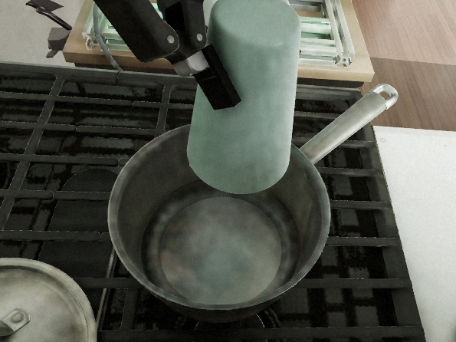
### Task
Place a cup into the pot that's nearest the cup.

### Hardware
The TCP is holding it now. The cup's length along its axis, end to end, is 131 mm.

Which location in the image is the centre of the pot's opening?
(224, 200)

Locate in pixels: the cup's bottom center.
(239, 151)

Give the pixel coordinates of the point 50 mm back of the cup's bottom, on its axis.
(244, 110)

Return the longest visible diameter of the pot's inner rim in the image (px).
215 px

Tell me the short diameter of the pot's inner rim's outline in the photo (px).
182 px

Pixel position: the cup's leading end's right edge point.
(289, 155)

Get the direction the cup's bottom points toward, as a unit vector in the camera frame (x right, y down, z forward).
[-0.17, 0.58, 0.80]

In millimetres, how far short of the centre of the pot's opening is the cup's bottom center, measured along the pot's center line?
32.1 mm

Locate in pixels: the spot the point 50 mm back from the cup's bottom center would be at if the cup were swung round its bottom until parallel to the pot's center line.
(242, 109)

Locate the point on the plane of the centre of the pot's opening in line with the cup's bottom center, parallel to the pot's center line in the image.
(237, 173)

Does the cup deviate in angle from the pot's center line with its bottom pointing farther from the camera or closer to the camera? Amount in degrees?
farther, 1°

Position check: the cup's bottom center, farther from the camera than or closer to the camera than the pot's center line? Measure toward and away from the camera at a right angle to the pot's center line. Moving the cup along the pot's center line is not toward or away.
farther

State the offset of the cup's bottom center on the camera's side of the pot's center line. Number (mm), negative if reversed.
-31.0
